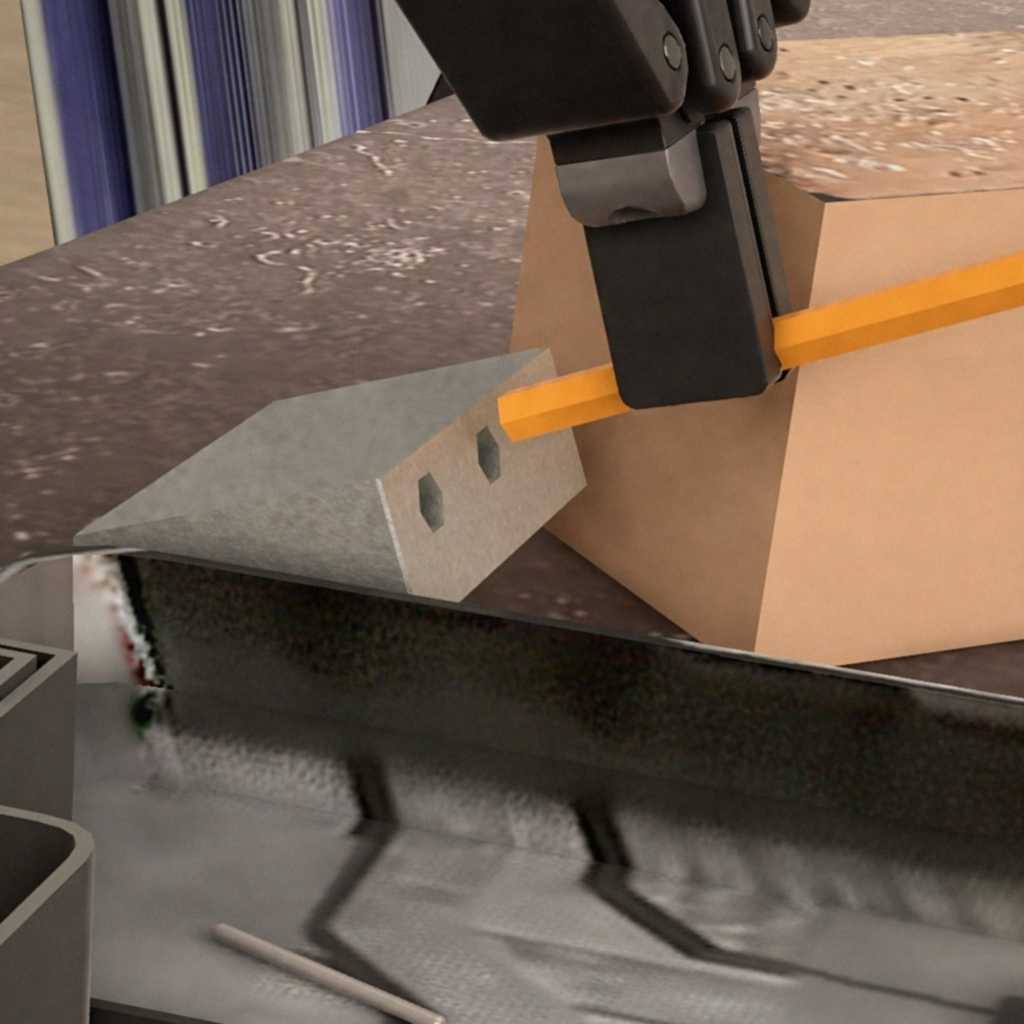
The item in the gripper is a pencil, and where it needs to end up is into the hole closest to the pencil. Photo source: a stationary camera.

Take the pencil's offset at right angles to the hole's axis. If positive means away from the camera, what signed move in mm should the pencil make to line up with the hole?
+6 mm

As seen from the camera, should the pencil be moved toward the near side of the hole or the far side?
far

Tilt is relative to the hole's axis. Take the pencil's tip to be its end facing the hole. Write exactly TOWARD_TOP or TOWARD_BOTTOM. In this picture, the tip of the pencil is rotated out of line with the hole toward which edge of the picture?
TOWARD_BOTTOM

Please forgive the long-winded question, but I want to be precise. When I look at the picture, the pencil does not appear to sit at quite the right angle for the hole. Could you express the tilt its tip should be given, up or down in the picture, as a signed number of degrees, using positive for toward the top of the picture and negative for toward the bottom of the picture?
+4°

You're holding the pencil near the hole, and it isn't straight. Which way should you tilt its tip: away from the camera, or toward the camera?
toward

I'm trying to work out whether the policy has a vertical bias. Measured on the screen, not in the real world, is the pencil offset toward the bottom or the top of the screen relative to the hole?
Top

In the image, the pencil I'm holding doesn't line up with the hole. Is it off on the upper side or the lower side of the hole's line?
upper

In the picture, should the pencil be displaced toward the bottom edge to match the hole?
Yes
